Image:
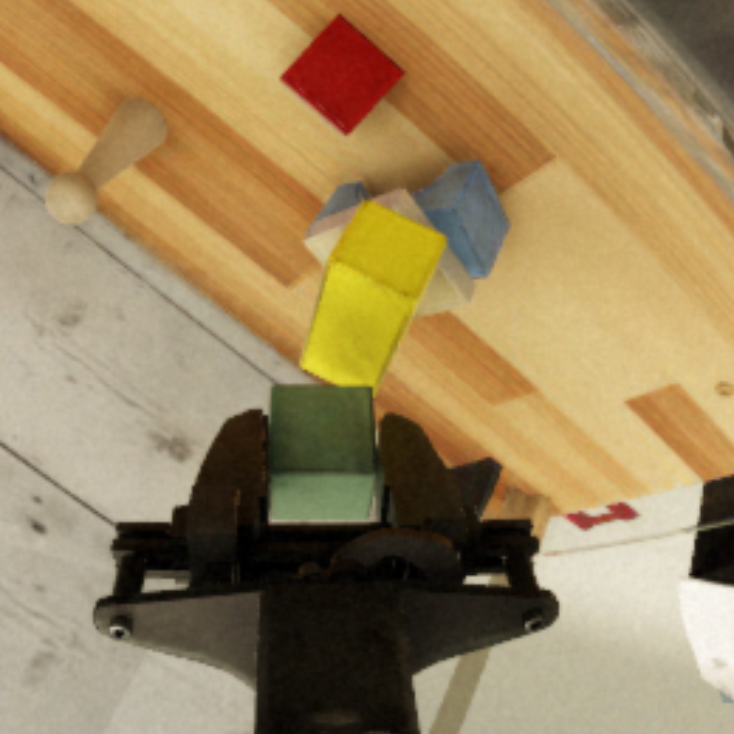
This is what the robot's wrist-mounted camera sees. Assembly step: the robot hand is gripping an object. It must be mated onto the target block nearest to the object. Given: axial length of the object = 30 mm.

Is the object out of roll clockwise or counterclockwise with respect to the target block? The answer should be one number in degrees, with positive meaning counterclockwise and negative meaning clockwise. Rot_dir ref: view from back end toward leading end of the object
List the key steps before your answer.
Across its leading end, its midline runs from [270, 411] to [368, 411]
Matched to the target block, that would run from [271, 407] to [367, 415]
So it's rolled about 8° counterclockwise
Answer: +8
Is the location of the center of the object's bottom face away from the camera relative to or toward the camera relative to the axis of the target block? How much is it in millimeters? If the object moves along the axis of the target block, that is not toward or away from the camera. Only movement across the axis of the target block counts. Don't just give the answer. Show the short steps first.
Leading end at [319, 411], target block at [350, 339]
Gap along the axis ≈ 23.6 mm
Pushed straight on, it lands at [350, 353]
Its miss has a component of 12.8 px away from the camera
Scale that way ≈ 1.79 px/mm
Offset = 12.8 / 1.79 = 7.2 mm
Answer: away, 7.2 mm
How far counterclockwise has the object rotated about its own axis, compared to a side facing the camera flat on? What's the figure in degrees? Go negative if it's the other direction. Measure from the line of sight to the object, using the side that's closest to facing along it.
-3
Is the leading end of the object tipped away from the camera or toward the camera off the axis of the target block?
away
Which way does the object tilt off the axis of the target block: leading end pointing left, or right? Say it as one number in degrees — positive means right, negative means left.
-24
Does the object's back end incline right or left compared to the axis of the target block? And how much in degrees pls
right, 24°
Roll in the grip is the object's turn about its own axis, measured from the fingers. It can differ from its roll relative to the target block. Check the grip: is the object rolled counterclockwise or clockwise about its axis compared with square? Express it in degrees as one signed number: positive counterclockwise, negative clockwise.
-1
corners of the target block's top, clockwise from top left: [326, 260], [417, 303], [371, 404], [297, 368]
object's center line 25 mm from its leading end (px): [321, 484]
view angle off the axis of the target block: 56°
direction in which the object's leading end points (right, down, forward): [-0.04, -0.80, 0.60]
